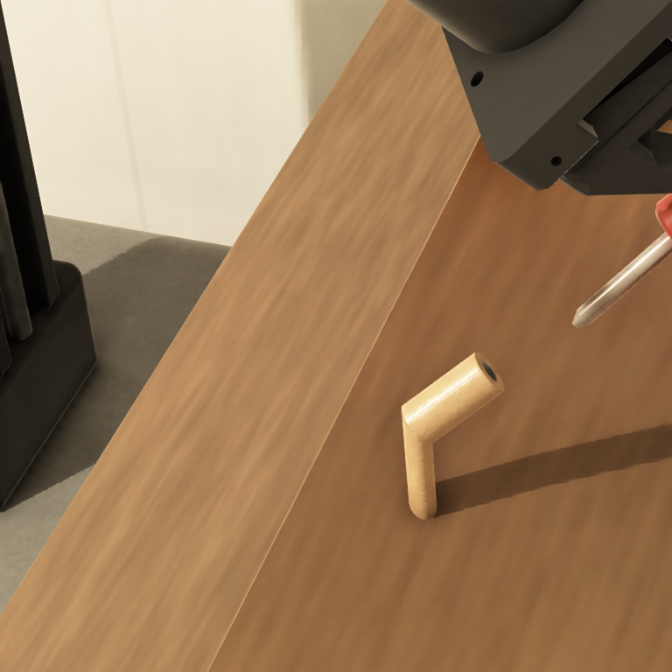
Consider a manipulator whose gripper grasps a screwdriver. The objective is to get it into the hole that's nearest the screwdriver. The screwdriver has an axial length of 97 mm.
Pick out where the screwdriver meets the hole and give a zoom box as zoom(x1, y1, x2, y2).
zoom(410, 230, 650, 470)
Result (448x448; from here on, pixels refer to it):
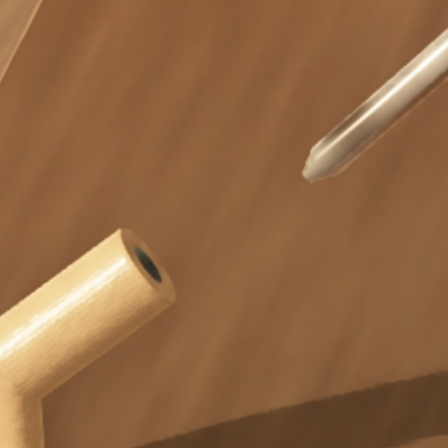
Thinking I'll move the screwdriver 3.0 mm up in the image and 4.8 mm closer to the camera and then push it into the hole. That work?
No. Swing the screwdriver's tail end 3.4 degrees down in the image and 2.1 degrees farther from the camera, pivoting on its leading end. Then make that move, and slide it straight in.
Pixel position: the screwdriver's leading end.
(305, 177)
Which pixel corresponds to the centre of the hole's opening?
(148, 264)
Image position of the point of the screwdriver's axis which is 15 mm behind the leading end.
(389, 108)
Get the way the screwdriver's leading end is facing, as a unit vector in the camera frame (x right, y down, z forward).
[-0.72, 0.62, 0.33]
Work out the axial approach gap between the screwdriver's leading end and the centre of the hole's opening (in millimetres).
23.9
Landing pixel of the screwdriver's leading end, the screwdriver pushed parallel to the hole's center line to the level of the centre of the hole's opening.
(168, 277)
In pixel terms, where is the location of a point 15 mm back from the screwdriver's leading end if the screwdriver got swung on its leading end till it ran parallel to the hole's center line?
(393, 113)
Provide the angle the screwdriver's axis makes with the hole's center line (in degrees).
4.0
